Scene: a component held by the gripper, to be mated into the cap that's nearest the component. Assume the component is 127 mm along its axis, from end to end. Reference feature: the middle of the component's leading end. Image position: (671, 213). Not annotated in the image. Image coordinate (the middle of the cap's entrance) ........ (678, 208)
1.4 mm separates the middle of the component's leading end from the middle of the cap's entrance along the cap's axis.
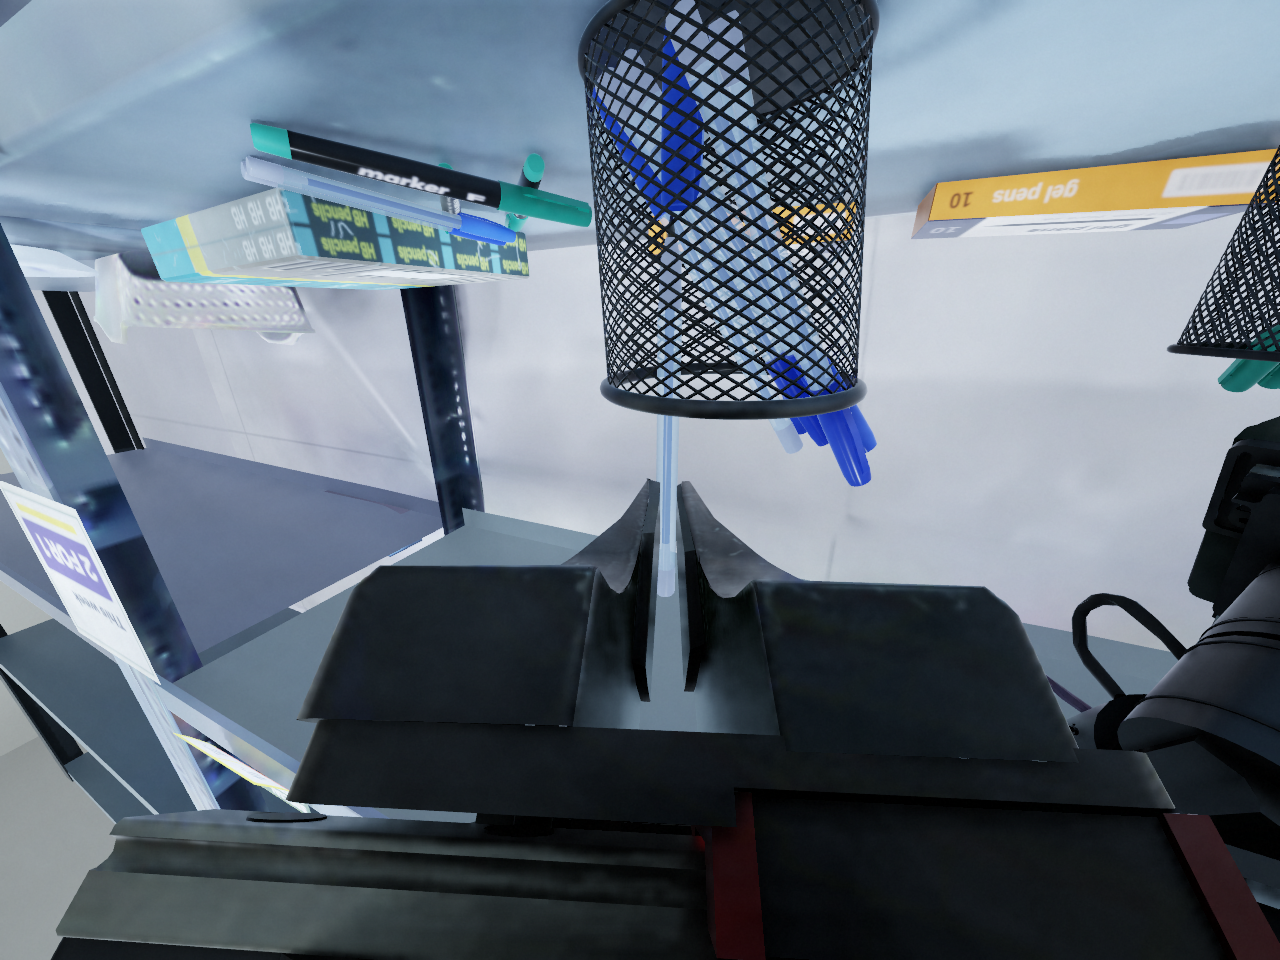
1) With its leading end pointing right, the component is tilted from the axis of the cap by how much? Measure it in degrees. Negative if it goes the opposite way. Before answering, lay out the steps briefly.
Leading end at (671, 213)
50 mm back along its center line: (668, 392)
If it were straight, that would be at (670, 392)
The difference has a component of 2.5 px left
At about 3.09 px/mm, that's 2.5 / 3.09 = 0.8 mm
Its rear end leans asin(0.8 / 50) = 1° that way, so its leading end points right
So: 1

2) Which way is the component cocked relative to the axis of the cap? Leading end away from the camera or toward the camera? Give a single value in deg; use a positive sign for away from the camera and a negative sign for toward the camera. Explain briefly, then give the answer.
Leading end at (671, 213)
50 mm back along its center line: (668, 392)
If it were straight, that would be at (670, 392)
The difference has a component of 0.4 px toward the camera
At about 0.57 px/mm, that's 0.4 / 0.57 = 0.7 mm
Its rear end leans asin(0.7 / 50) = 1° that way, so its leading end points away from the camera
So: 1

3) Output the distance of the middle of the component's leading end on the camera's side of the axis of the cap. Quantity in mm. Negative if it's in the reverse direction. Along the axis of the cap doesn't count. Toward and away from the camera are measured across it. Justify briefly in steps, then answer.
Leading end at (671, 213), cap at (678, 208)
Gap along the axis ≈ 1.4 mm
Pushed straight in, it lands at (671, 208)
Its miss has a component of 0.2 px toward the camera
Scale that way ≈ 0.76 px/mm
Offset = 0.2 / 0.76 = 0.3 mm
So: 0.3

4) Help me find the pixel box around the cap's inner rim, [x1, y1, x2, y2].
[665, 205, 691, 210]

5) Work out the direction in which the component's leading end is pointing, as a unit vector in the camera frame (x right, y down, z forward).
[-0.01, -0.93, -0.36]

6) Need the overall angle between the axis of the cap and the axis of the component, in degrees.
1 degree
